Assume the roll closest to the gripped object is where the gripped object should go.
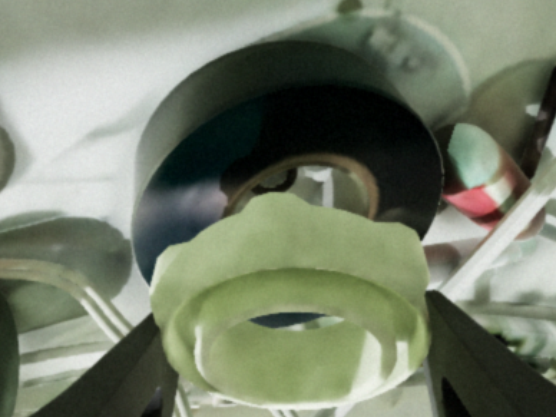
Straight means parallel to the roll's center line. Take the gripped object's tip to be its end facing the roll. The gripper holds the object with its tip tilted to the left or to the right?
The tip is tilted to the right.
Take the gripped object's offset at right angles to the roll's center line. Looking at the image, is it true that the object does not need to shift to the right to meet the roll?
No
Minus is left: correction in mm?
4.9 mm
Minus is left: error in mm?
-4.9 mm
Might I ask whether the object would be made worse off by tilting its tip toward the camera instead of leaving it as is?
Yes
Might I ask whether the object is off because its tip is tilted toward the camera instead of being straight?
Yes
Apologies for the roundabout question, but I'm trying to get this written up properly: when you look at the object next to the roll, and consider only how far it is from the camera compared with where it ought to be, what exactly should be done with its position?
Move it farther from the camera
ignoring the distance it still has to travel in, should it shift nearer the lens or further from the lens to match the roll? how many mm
further from the lens, 5.6 mm
